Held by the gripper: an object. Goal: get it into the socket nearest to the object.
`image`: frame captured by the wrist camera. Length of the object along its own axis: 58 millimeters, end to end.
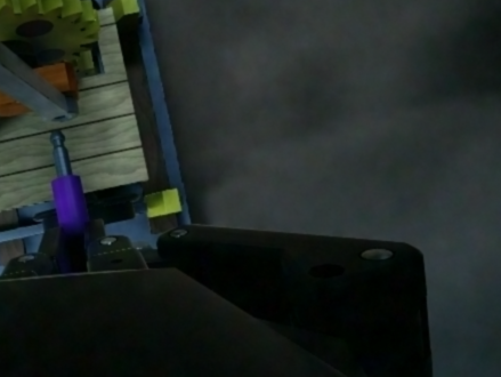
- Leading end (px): [56, 132]
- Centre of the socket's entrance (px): [61, 118]
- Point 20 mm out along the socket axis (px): [71, 167]
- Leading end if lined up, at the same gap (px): [64, 132]
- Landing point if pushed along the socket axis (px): [53, 118]

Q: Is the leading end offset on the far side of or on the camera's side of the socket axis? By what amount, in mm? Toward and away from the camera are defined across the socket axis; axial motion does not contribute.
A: Camera's side, 3 mm

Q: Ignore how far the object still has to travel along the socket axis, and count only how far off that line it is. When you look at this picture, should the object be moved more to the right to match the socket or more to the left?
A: right

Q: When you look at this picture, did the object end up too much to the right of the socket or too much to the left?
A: left

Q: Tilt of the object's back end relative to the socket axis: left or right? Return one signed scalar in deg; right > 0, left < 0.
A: 0

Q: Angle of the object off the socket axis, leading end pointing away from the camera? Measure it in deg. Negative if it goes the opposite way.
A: 13

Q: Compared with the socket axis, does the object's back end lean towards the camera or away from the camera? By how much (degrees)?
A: Towards, 13 degrees

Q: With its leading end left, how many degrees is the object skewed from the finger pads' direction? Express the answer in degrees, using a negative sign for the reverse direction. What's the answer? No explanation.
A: 0
